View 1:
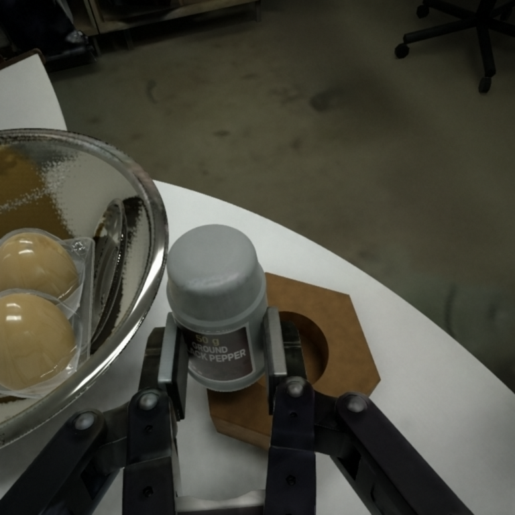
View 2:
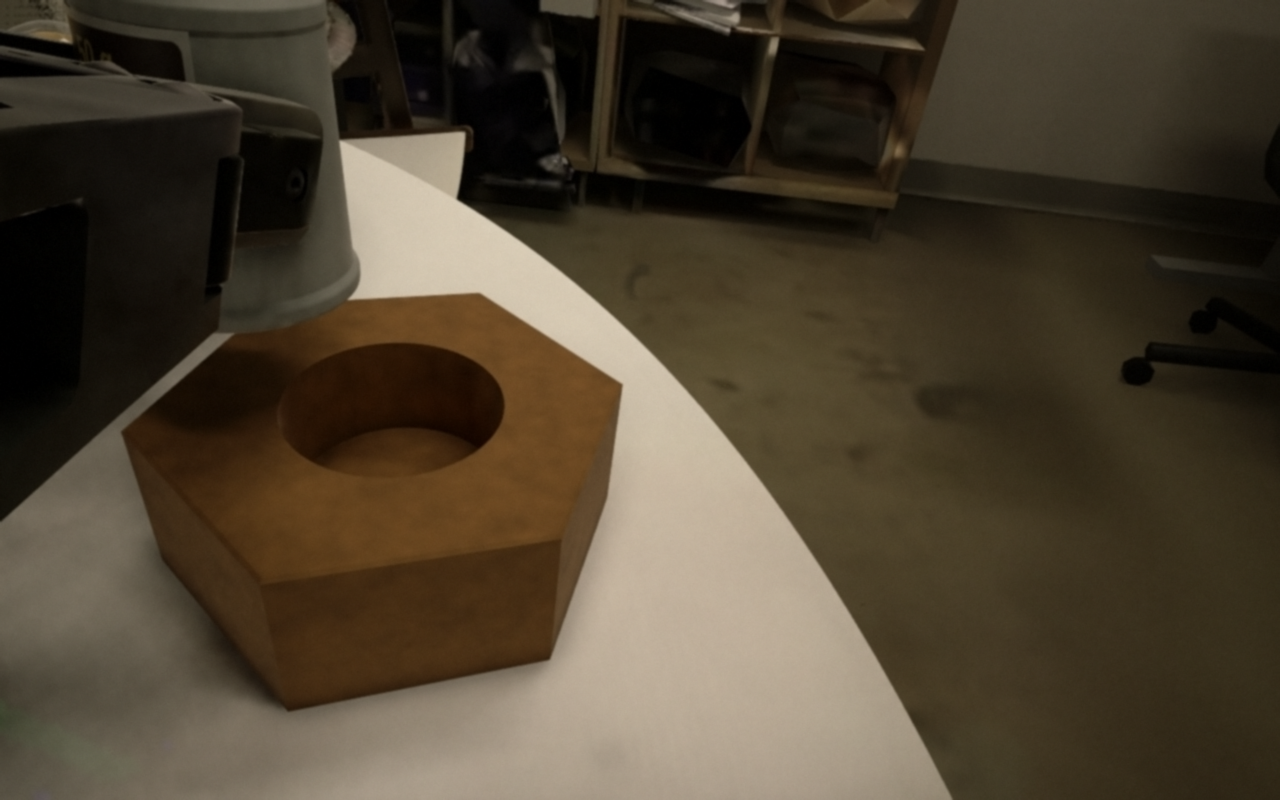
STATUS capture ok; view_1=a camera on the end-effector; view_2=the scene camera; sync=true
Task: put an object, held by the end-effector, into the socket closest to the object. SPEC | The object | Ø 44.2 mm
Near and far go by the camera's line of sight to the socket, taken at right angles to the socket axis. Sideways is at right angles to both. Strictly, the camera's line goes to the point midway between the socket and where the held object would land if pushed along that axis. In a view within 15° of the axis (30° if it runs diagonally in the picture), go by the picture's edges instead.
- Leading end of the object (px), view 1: (228, 346)
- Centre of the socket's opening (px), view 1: (285, 349)
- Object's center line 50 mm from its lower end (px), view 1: (217, 285)
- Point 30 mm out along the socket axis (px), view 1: (288, 325)
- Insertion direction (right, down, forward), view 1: [0.02, 0.57, 0.82]
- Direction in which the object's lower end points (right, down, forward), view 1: [0.03, 0.63, 0.78]
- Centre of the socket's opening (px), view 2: (394, 403)
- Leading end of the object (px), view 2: (240, 280)
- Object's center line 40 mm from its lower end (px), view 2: (213, 63)
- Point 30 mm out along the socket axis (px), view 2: (386, 277)
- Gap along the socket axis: 23.6 mm
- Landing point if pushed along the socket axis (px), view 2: (258, 378)
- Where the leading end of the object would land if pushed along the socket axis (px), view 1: (231, 364)
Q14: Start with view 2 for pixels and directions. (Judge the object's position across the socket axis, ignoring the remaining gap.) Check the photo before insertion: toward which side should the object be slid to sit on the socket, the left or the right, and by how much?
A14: The right, 25.9 mm
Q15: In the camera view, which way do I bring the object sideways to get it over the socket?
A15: To the right
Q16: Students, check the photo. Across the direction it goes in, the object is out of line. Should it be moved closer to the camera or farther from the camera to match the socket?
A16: Closer
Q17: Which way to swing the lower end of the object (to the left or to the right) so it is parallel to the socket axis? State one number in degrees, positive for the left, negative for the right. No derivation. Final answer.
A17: -2.5
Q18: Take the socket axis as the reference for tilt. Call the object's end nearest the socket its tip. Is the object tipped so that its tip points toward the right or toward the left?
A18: Its tip points toward the left.
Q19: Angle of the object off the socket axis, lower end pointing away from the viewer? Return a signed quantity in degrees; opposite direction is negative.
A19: -3.8
